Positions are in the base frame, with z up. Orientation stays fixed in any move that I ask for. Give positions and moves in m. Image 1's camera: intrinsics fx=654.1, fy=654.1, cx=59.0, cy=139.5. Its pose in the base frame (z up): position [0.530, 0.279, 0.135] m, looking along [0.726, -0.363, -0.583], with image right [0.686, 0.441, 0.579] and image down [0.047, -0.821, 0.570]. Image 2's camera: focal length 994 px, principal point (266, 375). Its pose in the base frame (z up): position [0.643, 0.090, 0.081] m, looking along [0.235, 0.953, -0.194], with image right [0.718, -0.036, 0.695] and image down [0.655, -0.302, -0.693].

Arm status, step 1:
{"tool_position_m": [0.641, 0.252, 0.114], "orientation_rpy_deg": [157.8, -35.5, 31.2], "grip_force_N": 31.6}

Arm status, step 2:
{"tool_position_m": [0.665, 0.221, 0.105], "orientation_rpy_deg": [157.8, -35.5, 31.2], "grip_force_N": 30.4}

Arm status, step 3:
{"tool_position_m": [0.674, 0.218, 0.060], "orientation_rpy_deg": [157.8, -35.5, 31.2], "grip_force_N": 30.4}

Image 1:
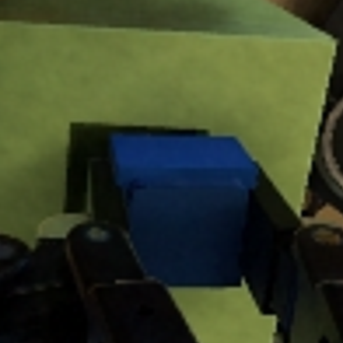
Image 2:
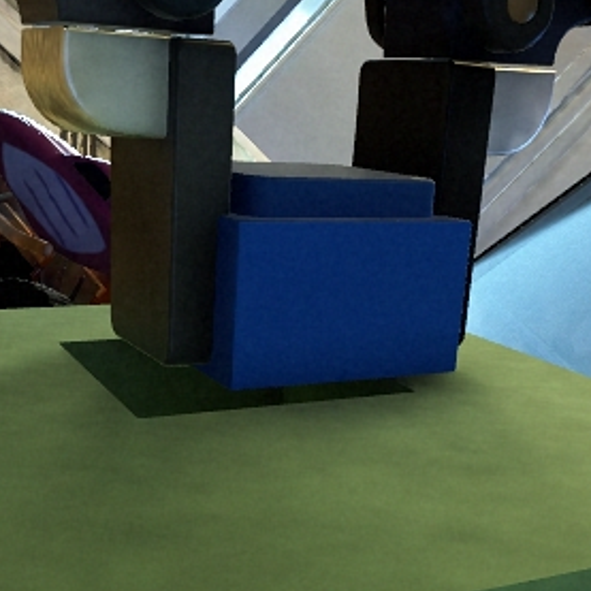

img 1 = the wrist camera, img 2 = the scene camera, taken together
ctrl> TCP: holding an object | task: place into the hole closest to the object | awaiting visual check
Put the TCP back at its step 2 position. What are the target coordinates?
[0.665, 0.221, 0.105]
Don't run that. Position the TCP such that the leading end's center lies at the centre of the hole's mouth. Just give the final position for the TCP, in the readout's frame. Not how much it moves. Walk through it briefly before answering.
Now at [0.674, 0.218, 0.060]
Move by [-0.005, -0.004, -0.006]
x: 0.674 - 0.005 = 0.669
y: 0.218 - 0.004 = 0.214
z: 0.060 - 0.006 = 0.054
Final answer: [0.669, 0.214, 0.054]
